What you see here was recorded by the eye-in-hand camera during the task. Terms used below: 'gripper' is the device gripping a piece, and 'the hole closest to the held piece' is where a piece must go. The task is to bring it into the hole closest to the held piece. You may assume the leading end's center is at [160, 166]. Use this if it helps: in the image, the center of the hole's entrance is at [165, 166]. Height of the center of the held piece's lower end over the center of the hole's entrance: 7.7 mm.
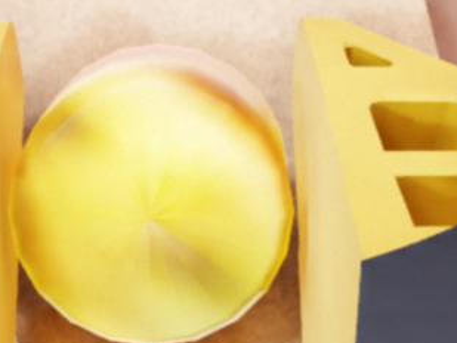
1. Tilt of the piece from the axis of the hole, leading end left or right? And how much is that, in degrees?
1° left

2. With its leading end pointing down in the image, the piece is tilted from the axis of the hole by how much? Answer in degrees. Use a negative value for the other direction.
-20

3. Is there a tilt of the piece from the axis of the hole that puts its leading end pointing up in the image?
Yes
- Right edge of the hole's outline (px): [287, 166]
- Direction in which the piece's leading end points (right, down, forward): [0.02, -0.13, 0.99]
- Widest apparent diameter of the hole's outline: 248 px
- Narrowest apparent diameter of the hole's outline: 239 px
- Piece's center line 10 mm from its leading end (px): [154, 195]
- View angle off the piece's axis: 19°
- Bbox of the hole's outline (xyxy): [44, 46, 287, 294]
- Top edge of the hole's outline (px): [166, 46]
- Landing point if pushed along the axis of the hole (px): [164, 167]
